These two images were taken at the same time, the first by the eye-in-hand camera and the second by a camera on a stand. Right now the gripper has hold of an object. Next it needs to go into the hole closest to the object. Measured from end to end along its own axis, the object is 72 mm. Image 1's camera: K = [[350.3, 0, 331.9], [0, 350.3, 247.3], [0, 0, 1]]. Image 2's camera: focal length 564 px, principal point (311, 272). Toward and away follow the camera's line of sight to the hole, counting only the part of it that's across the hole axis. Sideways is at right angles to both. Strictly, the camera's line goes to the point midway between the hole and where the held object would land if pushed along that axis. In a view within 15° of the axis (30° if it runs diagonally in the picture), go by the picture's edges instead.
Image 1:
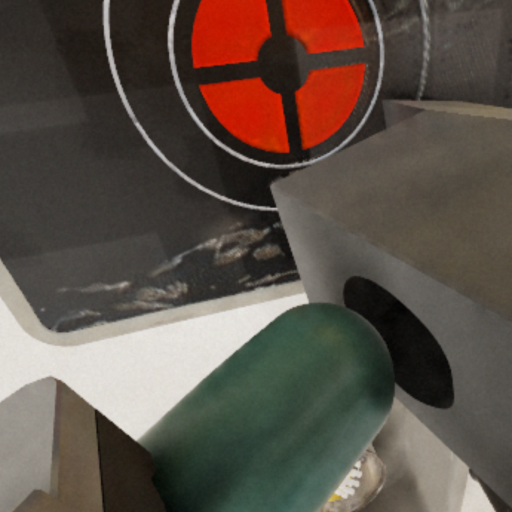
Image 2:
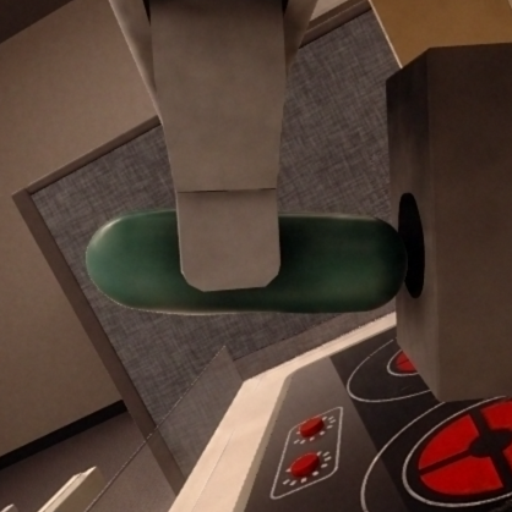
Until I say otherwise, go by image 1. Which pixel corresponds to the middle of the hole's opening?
(393, 344)

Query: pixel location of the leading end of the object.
(368, 327)

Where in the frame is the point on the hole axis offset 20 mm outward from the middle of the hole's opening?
(292, 426)

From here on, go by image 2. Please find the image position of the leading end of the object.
(405, 263)

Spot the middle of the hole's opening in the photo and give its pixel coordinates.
(410, 243)

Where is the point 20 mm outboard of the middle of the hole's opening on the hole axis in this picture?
(325, 250)

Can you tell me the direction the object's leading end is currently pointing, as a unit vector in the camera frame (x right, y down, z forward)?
[0.99, 0.01, 0.16]

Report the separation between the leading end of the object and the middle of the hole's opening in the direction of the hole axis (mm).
1.1 mm

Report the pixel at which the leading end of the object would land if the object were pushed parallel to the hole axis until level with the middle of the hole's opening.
(409, 262)

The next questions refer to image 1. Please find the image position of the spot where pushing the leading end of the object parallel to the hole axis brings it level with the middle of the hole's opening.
(372, 323)

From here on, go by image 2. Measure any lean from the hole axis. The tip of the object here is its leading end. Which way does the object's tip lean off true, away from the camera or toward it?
Away

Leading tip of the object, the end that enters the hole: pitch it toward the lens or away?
Toward the lens

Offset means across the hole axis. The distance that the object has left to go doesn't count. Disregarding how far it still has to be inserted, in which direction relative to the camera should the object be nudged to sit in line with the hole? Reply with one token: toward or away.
toward

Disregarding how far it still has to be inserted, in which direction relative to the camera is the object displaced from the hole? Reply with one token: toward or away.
away

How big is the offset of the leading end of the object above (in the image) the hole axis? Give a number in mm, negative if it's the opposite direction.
-4.4

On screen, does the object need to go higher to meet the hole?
Yes
